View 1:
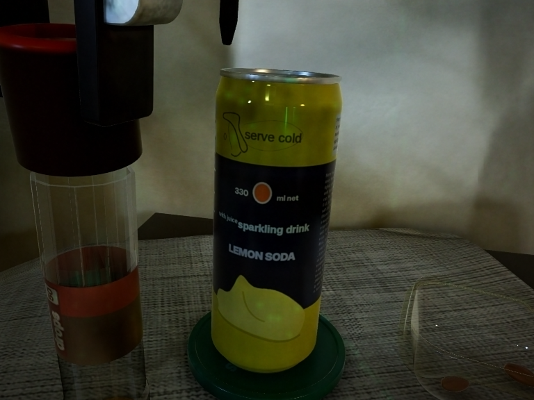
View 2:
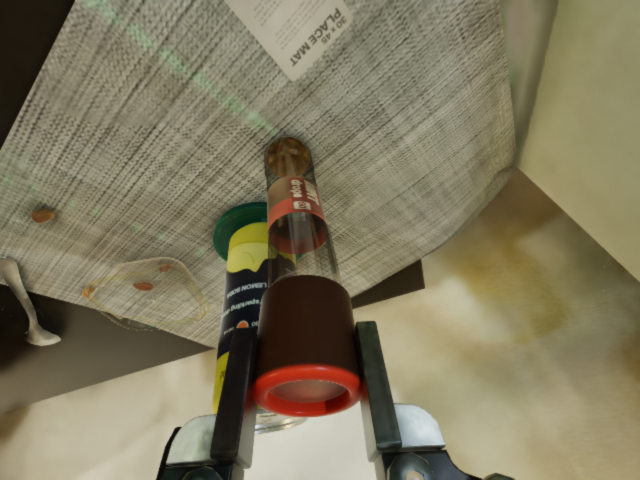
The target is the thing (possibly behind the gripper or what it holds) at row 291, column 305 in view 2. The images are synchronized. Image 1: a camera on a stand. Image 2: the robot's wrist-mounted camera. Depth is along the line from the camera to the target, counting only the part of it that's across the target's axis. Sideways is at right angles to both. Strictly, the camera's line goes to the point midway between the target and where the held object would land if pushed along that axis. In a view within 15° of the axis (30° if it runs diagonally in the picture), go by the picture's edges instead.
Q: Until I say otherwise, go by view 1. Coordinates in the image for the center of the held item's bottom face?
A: [82, 152]

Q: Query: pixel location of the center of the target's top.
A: [84, 172]

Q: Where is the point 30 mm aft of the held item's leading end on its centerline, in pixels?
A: [71, 59]

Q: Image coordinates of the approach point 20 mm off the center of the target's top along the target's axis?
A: [79, 113]

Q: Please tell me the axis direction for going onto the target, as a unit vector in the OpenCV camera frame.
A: [-0.06, 0.94, 0.33]

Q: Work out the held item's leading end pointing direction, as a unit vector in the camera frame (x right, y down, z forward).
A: [-0.09, 0.88, 0.47]

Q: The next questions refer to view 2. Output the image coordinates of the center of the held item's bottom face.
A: [306, 304]

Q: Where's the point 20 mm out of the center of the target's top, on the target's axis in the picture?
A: [310, 333]

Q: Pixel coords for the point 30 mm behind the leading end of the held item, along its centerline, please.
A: [306, 375]

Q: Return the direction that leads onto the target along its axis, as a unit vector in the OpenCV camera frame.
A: [-0.13, -0.73, 0.67]

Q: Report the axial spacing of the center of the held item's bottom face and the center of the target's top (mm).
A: 7.1 mm

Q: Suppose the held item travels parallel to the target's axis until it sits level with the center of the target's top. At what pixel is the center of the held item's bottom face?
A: [304, 290]

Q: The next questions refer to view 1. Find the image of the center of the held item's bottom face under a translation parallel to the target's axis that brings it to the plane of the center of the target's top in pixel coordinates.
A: [84, 172]

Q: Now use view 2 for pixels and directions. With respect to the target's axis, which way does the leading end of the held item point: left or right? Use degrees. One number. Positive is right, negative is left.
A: 6

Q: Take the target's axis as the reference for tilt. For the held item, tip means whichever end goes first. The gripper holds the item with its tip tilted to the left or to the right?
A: The tip is tilted to the right.

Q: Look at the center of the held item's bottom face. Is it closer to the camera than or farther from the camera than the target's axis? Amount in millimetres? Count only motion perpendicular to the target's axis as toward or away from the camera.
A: closer, 0.2 mm

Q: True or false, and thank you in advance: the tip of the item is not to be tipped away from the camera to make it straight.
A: True

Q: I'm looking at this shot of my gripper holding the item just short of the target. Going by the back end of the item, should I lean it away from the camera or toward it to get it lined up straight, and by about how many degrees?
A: Away from the camera, 7°
